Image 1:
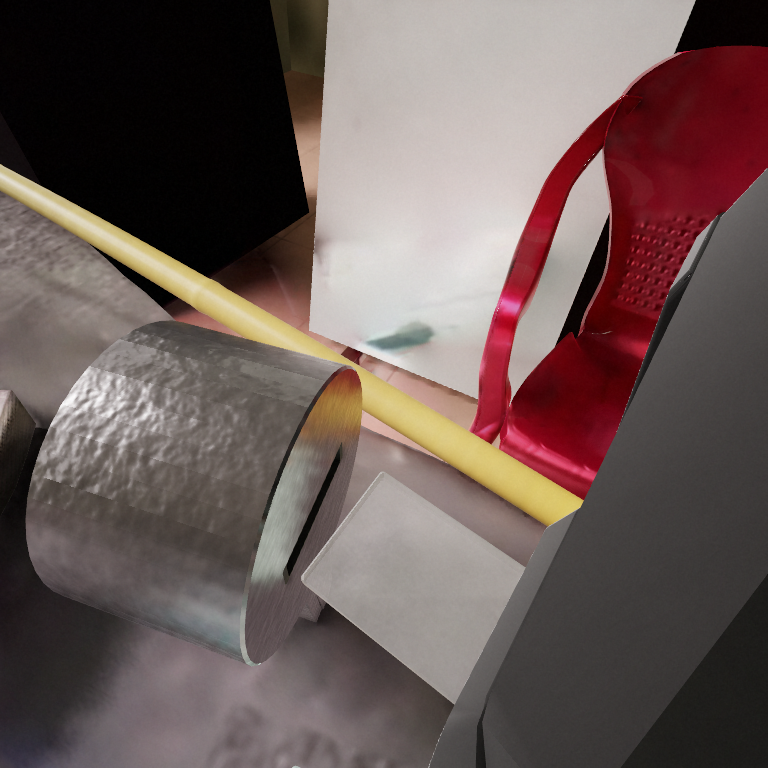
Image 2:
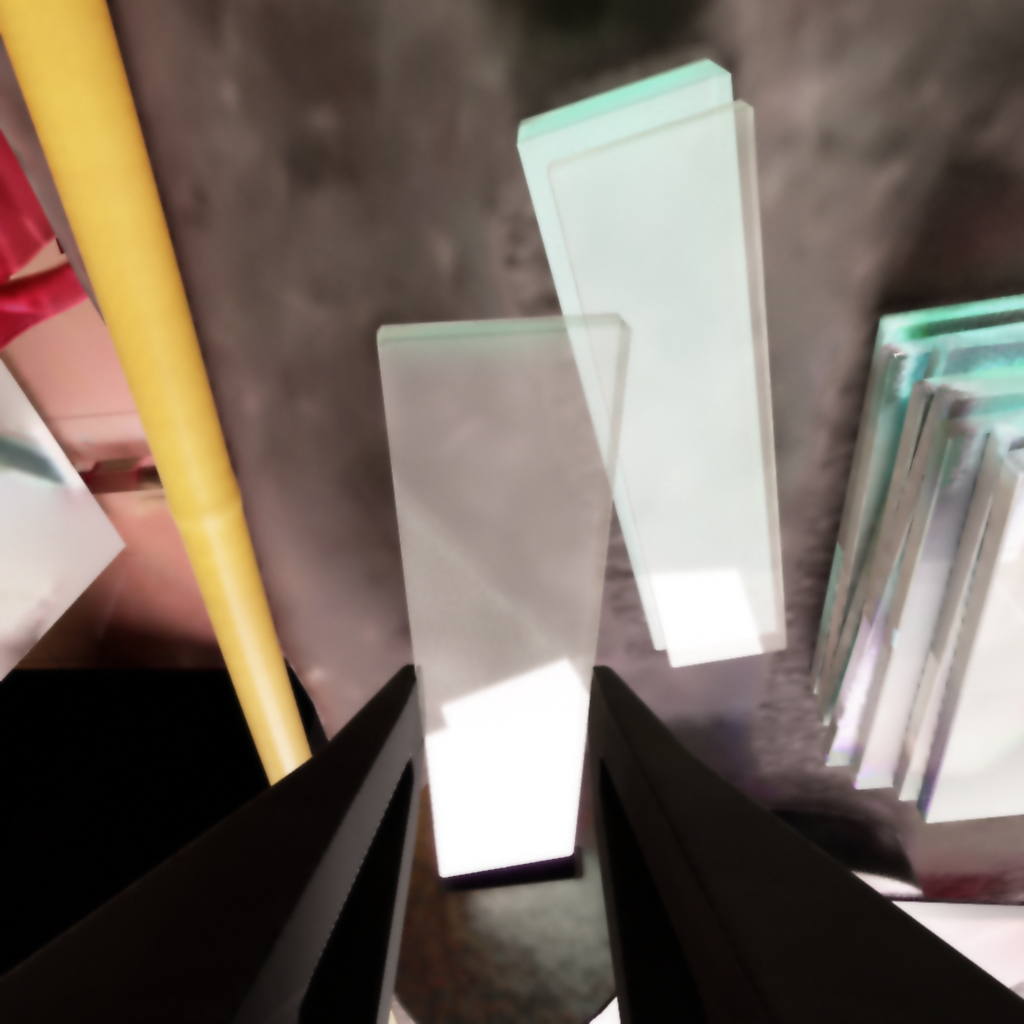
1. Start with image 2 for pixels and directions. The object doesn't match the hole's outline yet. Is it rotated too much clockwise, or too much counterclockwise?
It's rotated too much counterclockwise.
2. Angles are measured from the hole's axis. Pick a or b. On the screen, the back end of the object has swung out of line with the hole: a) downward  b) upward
b
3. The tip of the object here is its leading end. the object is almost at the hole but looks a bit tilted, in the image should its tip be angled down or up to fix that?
its tip should be angled up.
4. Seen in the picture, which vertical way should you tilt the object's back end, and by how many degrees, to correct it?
Down, 5°
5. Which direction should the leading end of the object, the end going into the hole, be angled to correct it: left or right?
right
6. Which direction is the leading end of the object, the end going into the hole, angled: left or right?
left
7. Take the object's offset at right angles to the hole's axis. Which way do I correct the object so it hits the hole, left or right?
left
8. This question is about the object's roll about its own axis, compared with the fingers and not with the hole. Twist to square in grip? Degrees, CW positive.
+10°
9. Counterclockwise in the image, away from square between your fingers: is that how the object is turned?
Yes
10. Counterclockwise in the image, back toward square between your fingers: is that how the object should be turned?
No
